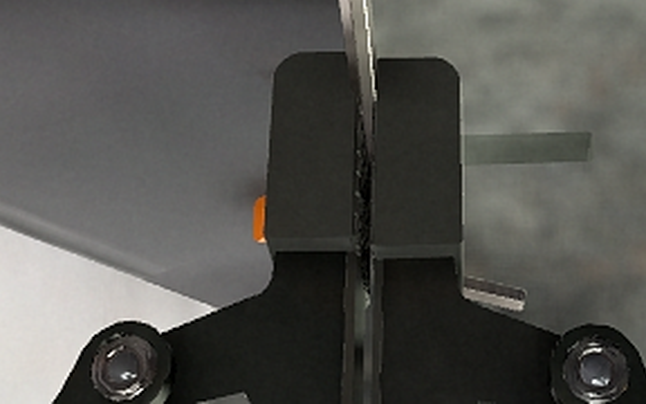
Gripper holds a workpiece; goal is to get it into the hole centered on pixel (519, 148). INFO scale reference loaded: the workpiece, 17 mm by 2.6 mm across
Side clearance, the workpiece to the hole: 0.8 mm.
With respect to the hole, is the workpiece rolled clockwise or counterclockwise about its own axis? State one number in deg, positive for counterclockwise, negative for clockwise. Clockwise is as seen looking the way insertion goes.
-15.8

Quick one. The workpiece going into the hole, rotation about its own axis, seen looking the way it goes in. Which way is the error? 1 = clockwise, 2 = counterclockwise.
1

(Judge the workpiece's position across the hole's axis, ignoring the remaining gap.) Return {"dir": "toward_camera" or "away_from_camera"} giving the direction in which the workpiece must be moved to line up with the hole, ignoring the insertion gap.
{"dir": "away_from_camera"}

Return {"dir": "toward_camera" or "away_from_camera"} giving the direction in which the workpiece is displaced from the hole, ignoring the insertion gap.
{"dir": "toward_camera"}

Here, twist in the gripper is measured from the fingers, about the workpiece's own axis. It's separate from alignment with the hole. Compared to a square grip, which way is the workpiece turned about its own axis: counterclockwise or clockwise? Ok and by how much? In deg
clockwise, 14.9 degrees

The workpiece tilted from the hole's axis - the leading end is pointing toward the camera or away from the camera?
toward

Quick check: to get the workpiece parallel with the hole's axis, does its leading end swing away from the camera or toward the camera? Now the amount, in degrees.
away, 5.2 degrees
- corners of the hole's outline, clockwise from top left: (446, 135), (591, 131), (593, 161), (447, 166)
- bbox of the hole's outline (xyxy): [446, 131, 593, 166]
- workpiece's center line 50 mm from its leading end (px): (447, 34)
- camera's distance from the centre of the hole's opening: 16.6 cm
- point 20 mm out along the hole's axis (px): (524, 76)
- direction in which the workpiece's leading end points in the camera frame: [0.01, 0.62, 0.79]
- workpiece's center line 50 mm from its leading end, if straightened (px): (441, 83)
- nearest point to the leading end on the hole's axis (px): (522, 113)
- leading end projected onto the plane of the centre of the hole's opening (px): (454, 315)
